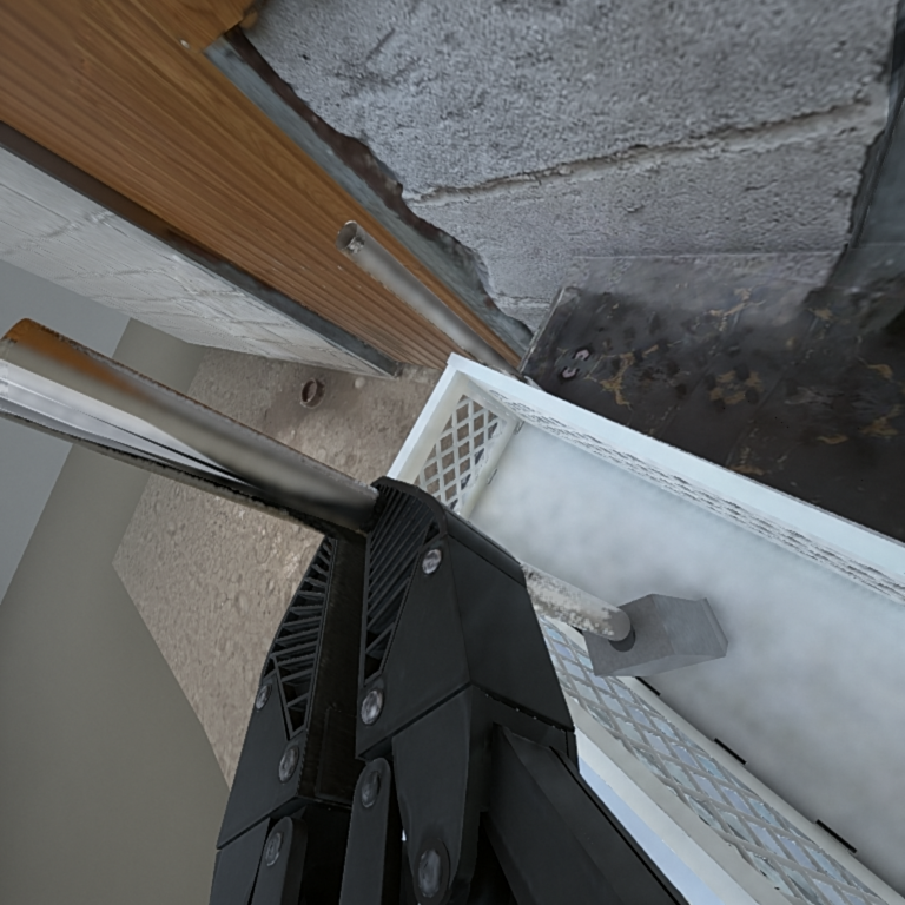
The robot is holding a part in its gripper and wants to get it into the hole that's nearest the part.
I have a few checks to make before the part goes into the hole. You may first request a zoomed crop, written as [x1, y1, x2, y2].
[520, 570, 660, 710]
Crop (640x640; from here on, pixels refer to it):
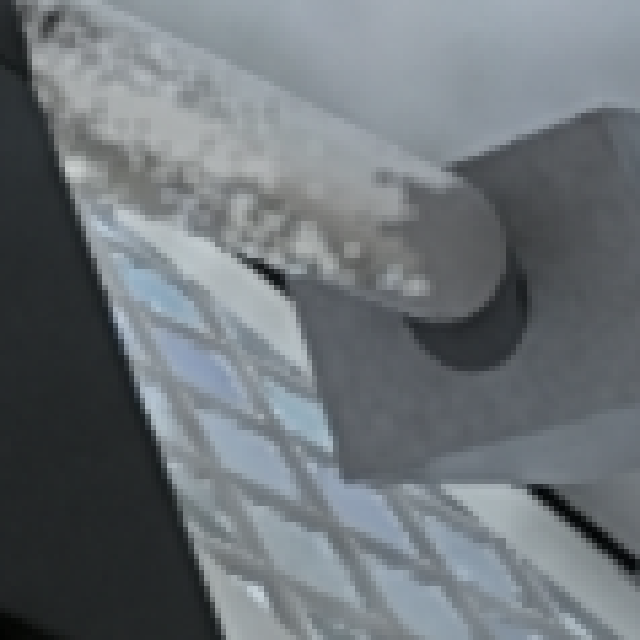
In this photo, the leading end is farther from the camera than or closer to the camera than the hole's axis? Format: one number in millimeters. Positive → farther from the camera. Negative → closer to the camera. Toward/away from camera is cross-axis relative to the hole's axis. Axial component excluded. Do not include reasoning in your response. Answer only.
-4
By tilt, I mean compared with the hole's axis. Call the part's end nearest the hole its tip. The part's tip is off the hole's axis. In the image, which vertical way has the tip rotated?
Down
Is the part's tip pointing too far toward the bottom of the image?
Yes
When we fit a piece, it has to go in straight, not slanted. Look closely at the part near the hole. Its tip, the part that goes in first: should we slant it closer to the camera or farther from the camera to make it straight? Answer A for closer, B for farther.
A
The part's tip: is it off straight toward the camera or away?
Away, by 12°.
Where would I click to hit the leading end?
(433, 244)
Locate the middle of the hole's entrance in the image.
(461, 292)
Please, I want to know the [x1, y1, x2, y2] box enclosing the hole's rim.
[397, 213, 529, 373]
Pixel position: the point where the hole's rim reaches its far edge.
(397, 285)
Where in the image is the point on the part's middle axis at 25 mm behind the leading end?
(334, 202)
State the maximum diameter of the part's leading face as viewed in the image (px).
153
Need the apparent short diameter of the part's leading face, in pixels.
137
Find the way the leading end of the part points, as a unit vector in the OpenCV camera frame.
[0.65, 0.43, 0.63]
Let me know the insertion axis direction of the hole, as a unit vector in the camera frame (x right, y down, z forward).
[0.81, 0.28, 0.52]
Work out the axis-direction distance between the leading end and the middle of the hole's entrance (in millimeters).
11
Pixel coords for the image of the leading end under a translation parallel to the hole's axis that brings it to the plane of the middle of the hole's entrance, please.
(490, 250)
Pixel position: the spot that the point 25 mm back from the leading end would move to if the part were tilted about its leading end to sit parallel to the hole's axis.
(288, 230)
